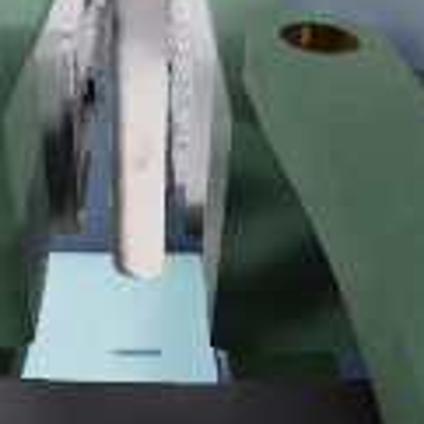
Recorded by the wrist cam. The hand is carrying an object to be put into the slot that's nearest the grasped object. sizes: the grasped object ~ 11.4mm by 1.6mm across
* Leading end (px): (137, 278)
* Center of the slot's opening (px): (135, 352)
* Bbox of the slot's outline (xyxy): [110, 348, 160, 355]
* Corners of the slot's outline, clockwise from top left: (110, 348), (160, 348), (160, 355), (110, 355)
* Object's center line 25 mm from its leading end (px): (138, 179)
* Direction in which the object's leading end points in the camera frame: [0.00, 0.90, 0.43]
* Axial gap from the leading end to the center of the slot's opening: 25 mm
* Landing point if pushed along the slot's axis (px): (137, 361)
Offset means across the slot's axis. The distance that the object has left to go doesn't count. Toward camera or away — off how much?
3 mm toward the camera.
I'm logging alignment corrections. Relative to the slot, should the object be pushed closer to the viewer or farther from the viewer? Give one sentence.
It should be pushed farther from the viewer.
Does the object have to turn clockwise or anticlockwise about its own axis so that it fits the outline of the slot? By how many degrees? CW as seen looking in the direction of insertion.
Can't tell exactly from this view: somewhere between 11° clockwise and 18° anticlockwise. I'd look again from closer, or from another side.
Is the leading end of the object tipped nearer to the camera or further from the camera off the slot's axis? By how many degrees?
0°
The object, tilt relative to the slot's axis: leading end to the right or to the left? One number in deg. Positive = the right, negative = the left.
0
